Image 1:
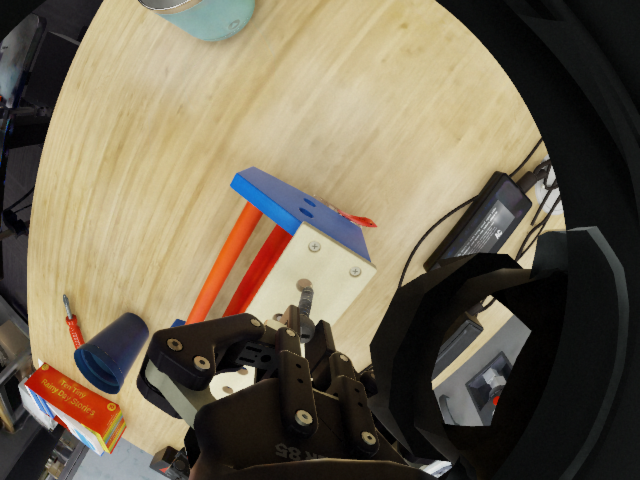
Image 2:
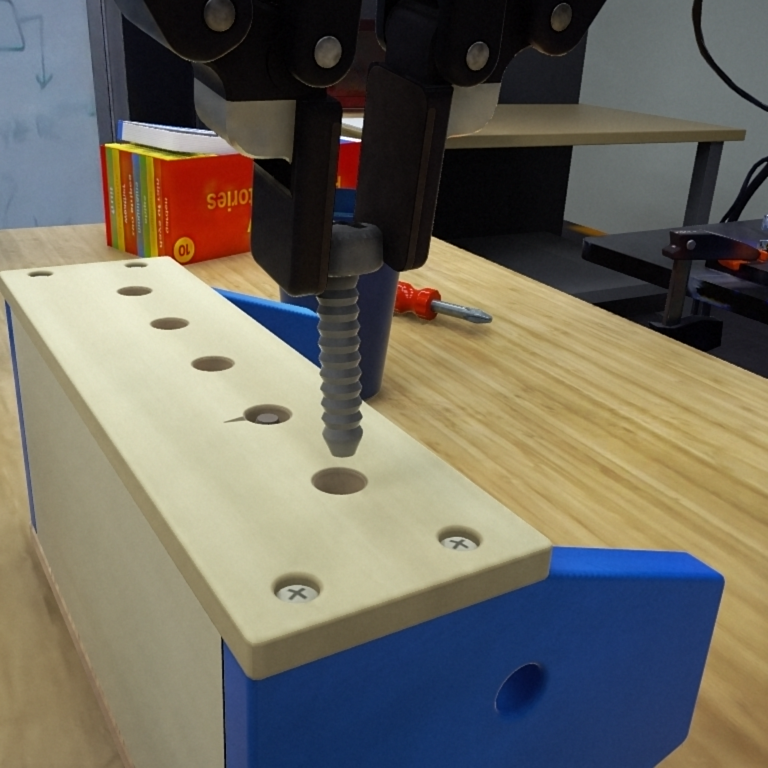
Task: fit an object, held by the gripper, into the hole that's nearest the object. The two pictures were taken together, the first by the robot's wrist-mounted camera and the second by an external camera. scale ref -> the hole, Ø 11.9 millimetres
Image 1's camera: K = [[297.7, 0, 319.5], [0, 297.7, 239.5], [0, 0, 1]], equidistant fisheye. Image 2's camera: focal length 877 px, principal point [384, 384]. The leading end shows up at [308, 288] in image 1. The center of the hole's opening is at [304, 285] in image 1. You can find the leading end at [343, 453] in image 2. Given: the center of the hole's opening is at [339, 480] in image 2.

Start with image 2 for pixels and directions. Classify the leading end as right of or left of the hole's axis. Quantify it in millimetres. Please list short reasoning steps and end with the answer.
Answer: Leading end at [343, 453], hole at [339, 480]
Gap along the axis ≈ 9.8 mm
Pushed straight in, it lands at [341, 491]
Its miss has a component of 2.9 px right
Scale that way ≈ 4.37 px/mm
Offset = 2.9 / 4.37 = 0.7 mm
Answer: Right, 0.7 mm

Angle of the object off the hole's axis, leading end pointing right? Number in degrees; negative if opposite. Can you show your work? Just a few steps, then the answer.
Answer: Leading end at [343, 453]
50 mm back along its center line: [334, 225]
If it were straight, that would be at [351, 230]
The difference has a component of 17.3 px left
At about 4.93 px/mm, that's 17.3 / 4.93 = 3.5 mm
Its back end leans asin(3.5 / 50) = 4° that way, so its leading end points right
Answer: +4

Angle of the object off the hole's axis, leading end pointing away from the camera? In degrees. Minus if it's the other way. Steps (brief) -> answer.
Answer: If it were straight, the object would be seen about 63° from end-on
It's seen about 69° from end-on
Its back end leans 69 - 63 = 6° away from the camera, so its leading end points toward the camera
Answer: -6

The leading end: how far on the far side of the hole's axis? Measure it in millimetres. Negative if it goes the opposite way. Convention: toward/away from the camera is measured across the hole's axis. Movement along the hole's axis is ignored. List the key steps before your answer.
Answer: Image 2: leading end at [343, 453], hole at [339, 480]
Image 1: leading end at [308, 288], hole at [304, 285]
Let g be the gap along the axis, d the offset away from image 2's camera, and s the offset to the right in image 2
s ≈ 0.7 mm
In image 2 it looks 6.0 mm out along the axis: 0.87 g + 0.49 d = 6.0
In image 1 it looks 3.7 mm across the axis (right is positive): -0.79 d - 0.61 s = 3.7
Solving: g = 9.8 mm, d = -5.2 mm
Answer: -5.2
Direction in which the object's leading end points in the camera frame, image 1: [0.10, -0.44, 0.89]
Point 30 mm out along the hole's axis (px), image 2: [343, 359]
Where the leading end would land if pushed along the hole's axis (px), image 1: [309, 282]
